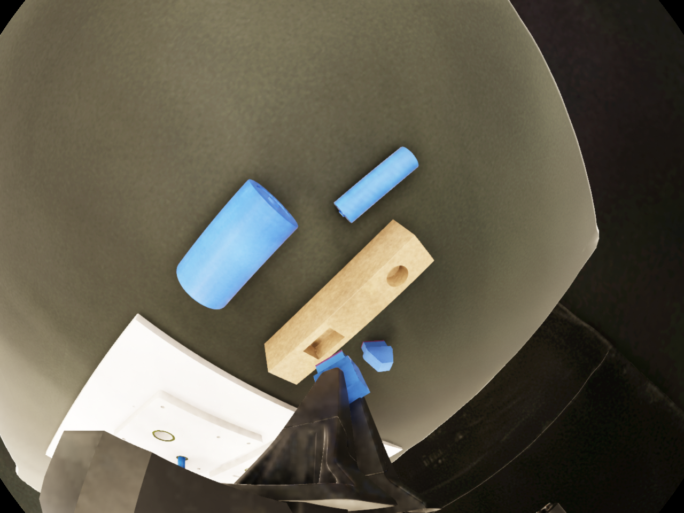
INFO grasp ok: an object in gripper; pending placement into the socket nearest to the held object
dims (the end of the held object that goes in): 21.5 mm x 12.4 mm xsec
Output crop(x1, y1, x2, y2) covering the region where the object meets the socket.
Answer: crop(280, 280, 380, 380)
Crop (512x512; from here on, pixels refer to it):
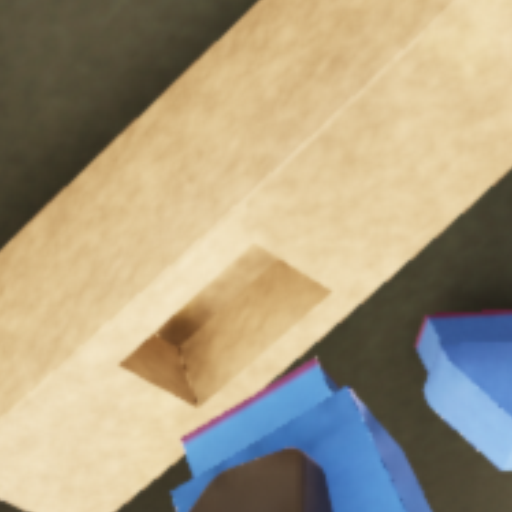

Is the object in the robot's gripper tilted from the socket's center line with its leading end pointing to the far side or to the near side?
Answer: far side

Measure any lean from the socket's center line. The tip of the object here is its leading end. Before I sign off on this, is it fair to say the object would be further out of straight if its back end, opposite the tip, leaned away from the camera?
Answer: No
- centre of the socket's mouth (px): x=225, y=329

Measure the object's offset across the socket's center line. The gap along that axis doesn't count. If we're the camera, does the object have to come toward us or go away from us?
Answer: away from us

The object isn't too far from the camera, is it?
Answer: No, it isn't.
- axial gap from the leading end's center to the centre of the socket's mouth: 16.8 mm
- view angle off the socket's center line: 46.1°
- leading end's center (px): x=266, y=418

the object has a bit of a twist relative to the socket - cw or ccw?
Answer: cw

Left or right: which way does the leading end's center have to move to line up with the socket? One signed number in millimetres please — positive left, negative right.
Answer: +0.7

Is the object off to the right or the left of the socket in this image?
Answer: The right

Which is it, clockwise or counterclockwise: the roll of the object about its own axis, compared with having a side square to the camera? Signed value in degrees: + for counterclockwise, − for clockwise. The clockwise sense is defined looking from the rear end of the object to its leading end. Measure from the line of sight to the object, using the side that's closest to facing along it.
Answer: +14.9
